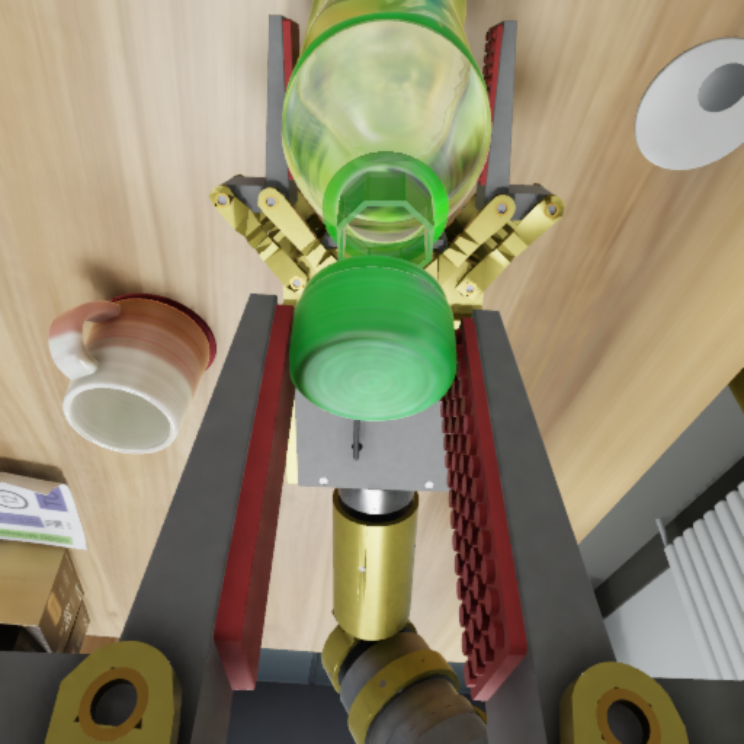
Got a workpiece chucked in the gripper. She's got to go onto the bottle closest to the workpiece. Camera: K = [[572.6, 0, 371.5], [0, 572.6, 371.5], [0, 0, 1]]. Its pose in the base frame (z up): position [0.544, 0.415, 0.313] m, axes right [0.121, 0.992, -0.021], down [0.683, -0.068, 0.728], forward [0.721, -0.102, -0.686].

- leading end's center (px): (373, 309)
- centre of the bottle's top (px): (385, 244)
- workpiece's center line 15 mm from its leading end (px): (371, 372)
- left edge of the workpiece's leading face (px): (300, 308)
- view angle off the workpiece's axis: 46.9 degrees
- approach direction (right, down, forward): [0.02, -0.73, 0.69]
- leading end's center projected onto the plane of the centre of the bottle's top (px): (376, 217)
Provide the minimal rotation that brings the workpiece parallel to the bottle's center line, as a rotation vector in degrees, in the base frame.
[-1, -6, 0]
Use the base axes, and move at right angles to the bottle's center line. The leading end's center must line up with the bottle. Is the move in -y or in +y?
+y
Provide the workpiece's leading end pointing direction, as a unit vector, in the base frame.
[-0.11, 0.02, -0.99]
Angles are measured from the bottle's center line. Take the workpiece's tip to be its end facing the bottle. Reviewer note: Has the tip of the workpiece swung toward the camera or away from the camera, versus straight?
The tip has swung 6.4° toward the camera.
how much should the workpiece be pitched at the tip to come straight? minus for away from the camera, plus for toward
-6.4°
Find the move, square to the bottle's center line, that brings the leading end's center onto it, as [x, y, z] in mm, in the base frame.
[7.4, 1.2, 0.0]
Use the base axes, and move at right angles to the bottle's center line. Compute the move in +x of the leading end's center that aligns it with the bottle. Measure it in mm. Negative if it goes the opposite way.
7.4
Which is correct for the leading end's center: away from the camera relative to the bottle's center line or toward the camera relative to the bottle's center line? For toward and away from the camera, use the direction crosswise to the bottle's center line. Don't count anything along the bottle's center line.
toward
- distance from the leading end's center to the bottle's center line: 7.5 mm
